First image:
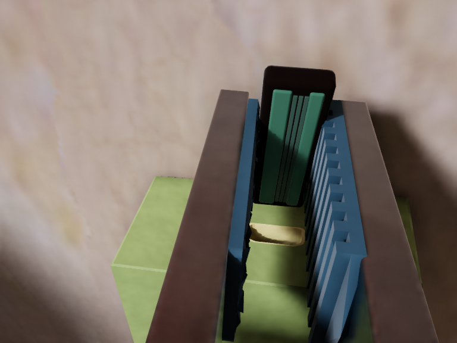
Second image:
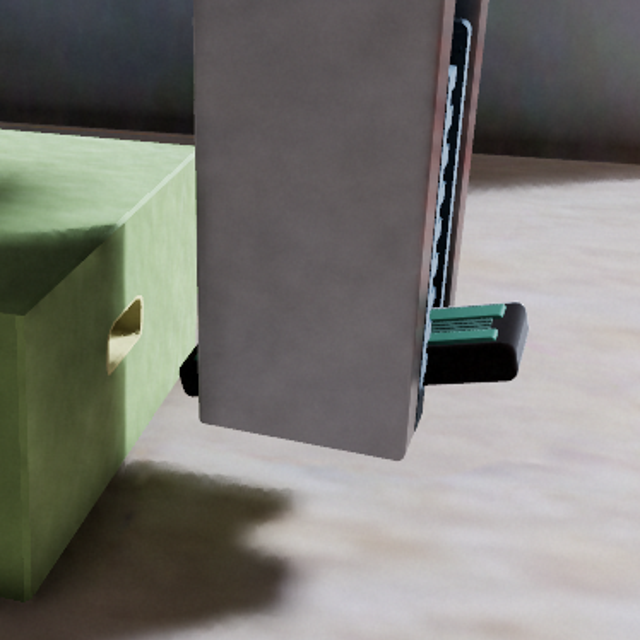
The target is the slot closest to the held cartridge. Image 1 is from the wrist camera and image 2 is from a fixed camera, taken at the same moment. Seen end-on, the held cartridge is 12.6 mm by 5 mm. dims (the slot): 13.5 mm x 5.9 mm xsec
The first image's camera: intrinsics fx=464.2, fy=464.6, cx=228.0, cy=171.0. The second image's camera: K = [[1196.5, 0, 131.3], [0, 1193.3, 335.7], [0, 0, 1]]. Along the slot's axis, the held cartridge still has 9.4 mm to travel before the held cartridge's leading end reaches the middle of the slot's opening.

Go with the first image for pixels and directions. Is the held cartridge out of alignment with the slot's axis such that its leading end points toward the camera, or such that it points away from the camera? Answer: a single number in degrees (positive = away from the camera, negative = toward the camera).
15

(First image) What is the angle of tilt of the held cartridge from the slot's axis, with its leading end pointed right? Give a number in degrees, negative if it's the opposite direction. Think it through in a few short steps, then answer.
Leading end at (277, 199)
30 mm back along its center line: (293, 113)
If it were straight, that would be at (279, 88)
The difference has a component of 13.5 px right
At about 5.14 px/mm, that's 13.5 / 5.14 = 2.6 mm
Its rear end leans asin(2.6 / 30) = 5° that way, so its leading end points left
Answer: -5

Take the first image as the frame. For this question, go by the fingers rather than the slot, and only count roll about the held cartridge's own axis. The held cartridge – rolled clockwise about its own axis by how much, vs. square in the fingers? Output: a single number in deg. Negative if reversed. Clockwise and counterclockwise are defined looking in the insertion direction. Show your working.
Across its leading end, its midline runs from (251, 197) to (303, 201)
Square in the fingers, that would run from (251, 196) to (303, 202)
So it's rolled about 1° counterclockwise
Answer: -1

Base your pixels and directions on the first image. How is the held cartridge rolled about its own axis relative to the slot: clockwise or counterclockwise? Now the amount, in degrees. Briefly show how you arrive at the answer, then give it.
Across its leading end, its midline runs from (251, 197) to (303, 201)
Matched to the slot, that would run from (251, 195) to (303, 203)
So it's rolled about 5° counterclockwise
Answer: counterclockwise, 5 deg

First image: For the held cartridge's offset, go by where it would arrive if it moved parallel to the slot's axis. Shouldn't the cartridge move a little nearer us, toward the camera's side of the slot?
Yes

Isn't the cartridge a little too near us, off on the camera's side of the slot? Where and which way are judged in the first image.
No
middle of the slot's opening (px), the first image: (274, 234)
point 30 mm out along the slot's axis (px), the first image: (276, 134)
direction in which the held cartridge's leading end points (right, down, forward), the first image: [-0.02, 0.59, 0.81]
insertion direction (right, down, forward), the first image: [0.05, 0.79, 0.62]
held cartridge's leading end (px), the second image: (195, 360)
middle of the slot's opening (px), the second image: (125, 332)
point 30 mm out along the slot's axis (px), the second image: (361, 363)
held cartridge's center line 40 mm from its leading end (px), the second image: (522, 339)
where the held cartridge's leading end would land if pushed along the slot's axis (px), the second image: (125, 351)
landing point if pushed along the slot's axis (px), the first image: (276, 227)
